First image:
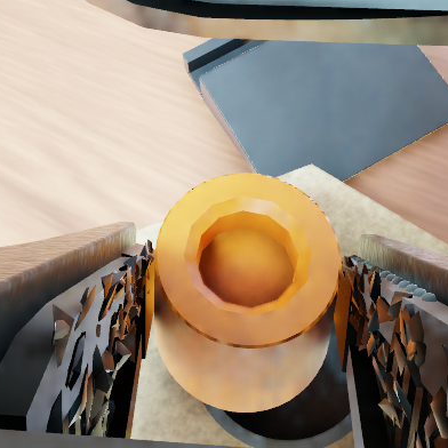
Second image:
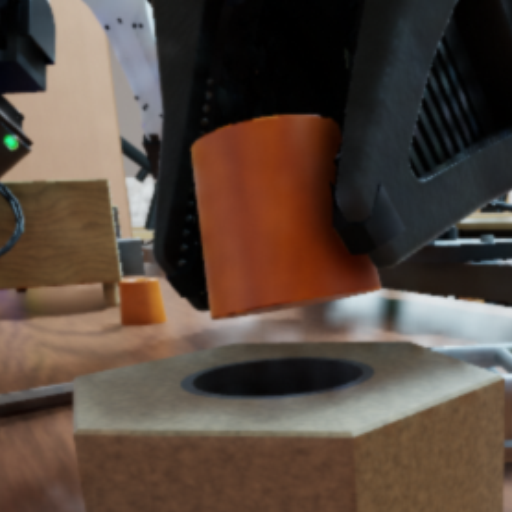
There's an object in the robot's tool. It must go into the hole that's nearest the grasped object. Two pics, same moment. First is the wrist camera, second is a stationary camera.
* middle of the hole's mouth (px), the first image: [283, 347]
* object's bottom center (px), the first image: [241, 317]
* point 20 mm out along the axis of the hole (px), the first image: [270, 306]
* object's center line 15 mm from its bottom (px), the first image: [244, 286]
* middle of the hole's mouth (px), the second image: [278, 375]
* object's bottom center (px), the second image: [297, 304]
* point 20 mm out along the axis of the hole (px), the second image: [269, 264]
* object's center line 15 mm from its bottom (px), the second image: [280, 216]
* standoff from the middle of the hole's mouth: 13.2 mm
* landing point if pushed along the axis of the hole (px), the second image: [302, 378]
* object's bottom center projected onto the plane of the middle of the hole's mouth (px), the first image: [252, 343]
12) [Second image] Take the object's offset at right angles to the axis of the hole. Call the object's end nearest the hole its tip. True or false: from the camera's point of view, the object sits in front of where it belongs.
True
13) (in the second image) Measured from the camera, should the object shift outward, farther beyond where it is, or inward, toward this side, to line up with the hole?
Outward
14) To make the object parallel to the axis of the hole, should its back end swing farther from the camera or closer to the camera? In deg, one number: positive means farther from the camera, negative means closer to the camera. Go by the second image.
-9
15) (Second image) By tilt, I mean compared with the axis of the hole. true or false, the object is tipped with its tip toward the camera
true
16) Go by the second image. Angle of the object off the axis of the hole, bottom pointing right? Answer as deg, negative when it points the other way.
7
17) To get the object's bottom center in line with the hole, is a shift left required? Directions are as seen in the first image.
no
